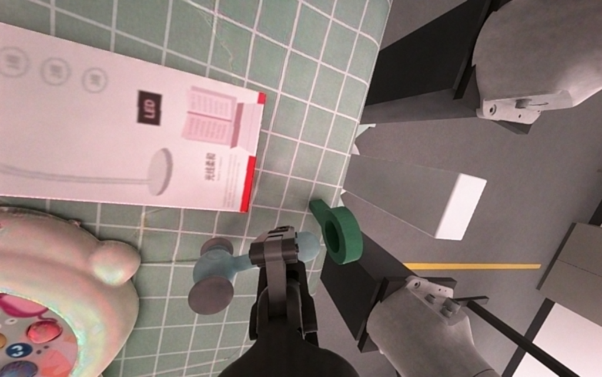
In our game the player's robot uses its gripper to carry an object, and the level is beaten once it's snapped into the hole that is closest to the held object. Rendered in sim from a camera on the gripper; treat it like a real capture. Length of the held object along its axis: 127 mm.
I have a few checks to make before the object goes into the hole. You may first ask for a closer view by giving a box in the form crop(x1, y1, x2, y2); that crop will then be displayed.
crop(210, 160, 350, 300)
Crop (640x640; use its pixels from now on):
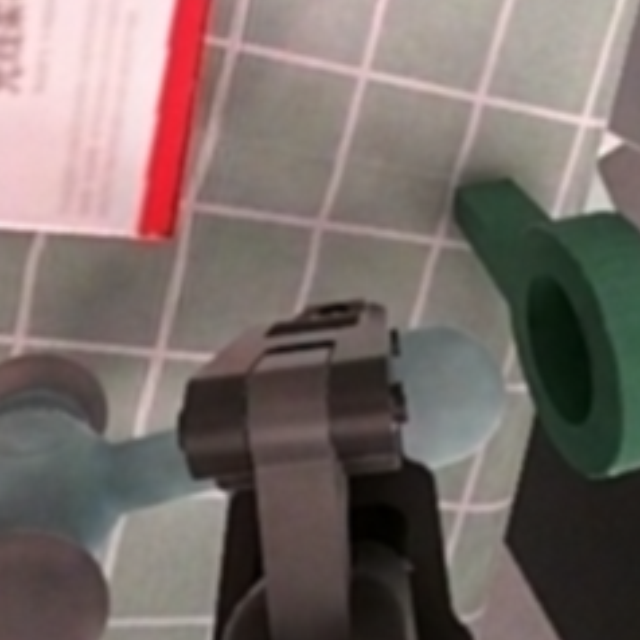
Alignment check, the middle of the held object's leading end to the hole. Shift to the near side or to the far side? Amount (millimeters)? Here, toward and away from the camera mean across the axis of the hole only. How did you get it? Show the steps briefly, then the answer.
Leading end at (501, 376), hole at (556, 348)
Gap along the axis ≈ 14.1 mm
Pushed straight in, it lands at (553, 363)
Its miss has a component of 6.8 px to the far side
Scale that way ≈ 1.49 px/mm
Offset = 6.8 / 1.49 = 4.6 mm
So: 4.6 mm to the near side
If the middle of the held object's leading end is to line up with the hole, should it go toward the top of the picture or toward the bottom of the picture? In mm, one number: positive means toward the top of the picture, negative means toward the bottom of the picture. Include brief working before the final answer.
Leading end at (501, 376), hole at (556, 348)
Gap along the axis ≈ 14.1 mm
Pushed straight in, it lands at (553, 363)
Its miss has a component of 13.7 px toward the bottom of the picture
Scale that way ≈ 4.25 px/mm
Offset = 13.7 / 4.25 = 3.2 mm
So: 3.2
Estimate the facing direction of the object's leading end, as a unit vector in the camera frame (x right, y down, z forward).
[0.95, -0.16, 0.28]
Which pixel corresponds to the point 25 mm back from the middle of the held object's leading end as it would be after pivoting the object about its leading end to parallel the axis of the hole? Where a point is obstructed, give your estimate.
(403, 401)
